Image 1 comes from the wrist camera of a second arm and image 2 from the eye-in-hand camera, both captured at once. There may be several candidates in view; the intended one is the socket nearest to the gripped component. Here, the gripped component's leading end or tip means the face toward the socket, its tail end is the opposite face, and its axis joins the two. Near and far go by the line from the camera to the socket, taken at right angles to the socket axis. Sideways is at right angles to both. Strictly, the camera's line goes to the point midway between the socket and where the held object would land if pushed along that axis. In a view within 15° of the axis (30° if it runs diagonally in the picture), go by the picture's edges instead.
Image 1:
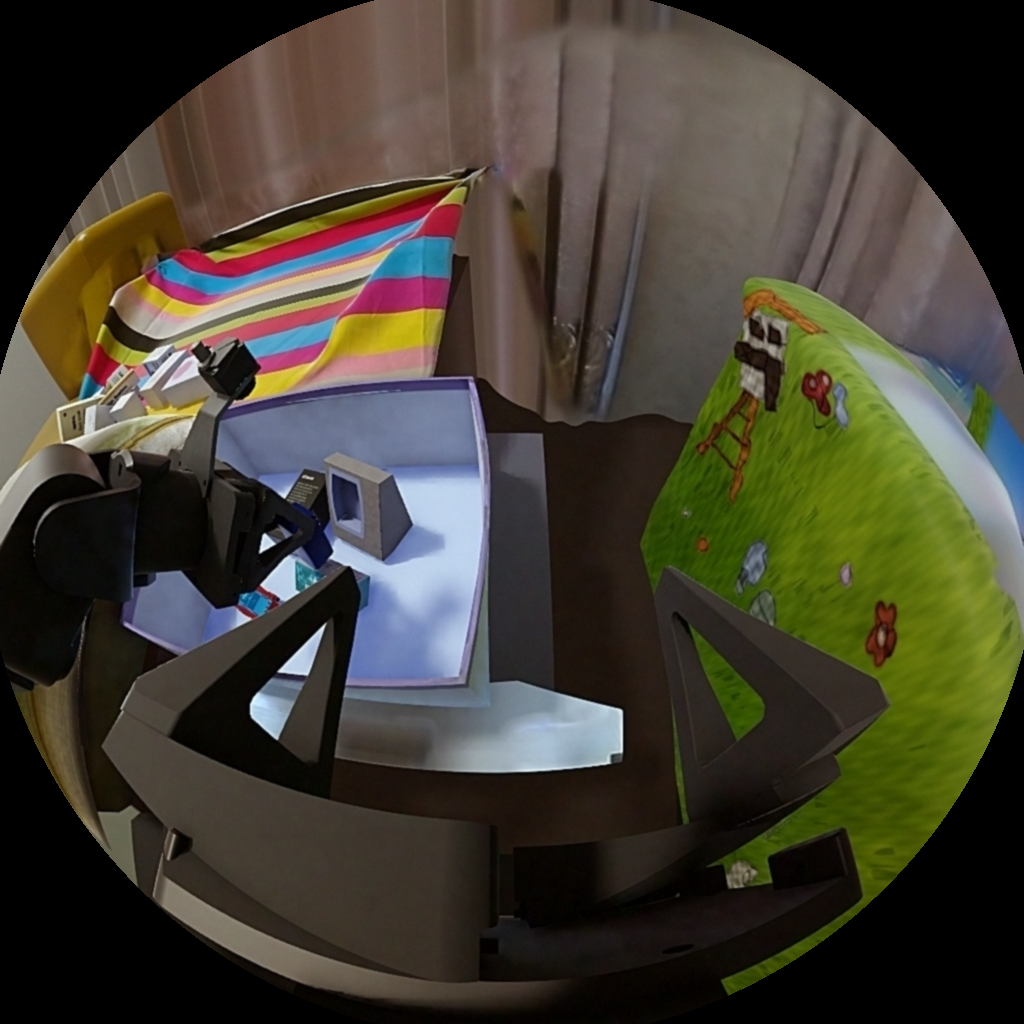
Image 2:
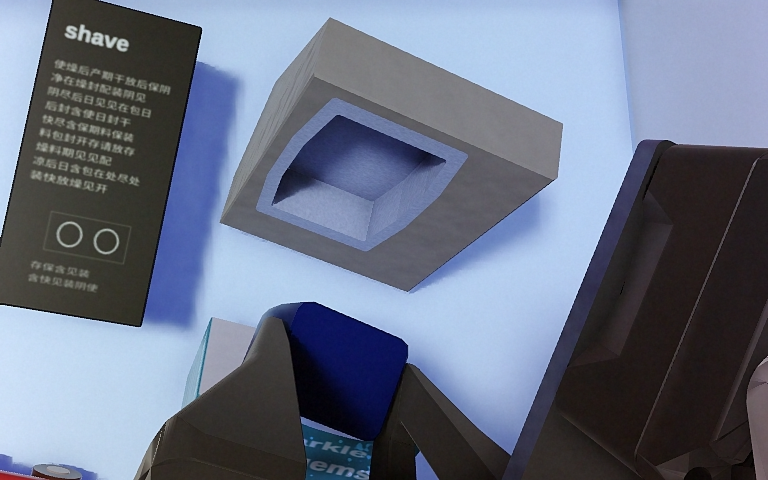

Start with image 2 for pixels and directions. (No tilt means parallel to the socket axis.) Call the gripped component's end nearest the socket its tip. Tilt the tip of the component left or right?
Left
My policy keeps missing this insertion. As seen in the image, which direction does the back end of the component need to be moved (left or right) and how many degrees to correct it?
Right, 8 degrees
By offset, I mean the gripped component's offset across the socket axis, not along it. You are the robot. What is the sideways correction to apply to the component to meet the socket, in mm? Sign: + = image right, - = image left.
-3 mm
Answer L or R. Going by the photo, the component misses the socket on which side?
R
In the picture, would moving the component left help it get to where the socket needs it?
Yes
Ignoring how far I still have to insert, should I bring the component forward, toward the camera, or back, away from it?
I should bring it back.
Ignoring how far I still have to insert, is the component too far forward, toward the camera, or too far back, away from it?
It's too far forward.
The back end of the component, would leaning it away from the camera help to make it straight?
No
